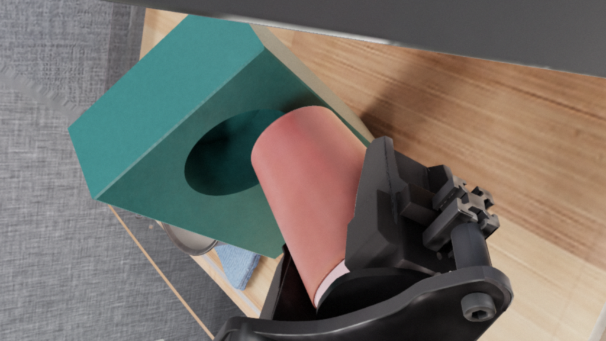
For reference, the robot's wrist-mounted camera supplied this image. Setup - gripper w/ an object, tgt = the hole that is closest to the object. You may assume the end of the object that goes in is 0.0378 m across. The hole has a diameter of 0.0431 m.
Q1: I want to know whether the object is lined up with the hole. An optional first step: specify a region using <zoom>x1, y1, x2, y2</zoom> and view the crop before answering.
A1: <zoom>130, 0, 470, 340</zoom>
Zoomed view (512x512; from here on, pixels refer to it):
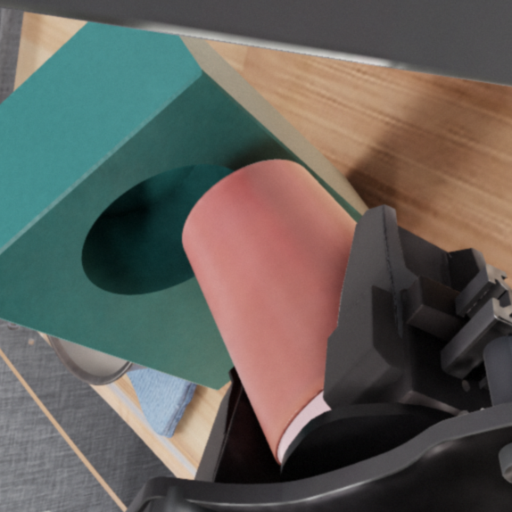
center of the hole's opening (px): (170, 233)
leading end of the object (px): (247, 213)
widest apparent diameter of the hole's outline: 186 px
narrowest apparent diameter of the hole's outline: 108 px
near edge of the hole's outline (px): (136, 184)
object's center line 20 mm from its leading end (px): (290, 278)
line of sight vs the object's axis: 55°
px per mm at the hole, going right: 4.3
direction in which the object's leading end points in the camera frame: [-0.46, -0.71, 0.53]
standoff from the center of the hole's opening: 9.6 mm
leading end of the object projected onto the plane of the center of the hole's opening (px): (229, 184)

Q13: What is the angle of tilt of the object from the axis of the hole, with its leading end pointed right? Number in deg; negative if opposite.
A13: -1

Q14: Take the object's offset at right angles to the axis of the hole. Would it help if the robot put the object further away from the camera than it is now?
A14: Yes

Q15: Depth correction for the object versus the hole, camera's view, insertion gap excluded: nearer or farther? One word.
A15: farther

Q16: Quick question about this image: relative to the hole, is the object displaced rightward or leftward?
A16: It's displaced rightward.
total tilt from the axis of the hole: 1°
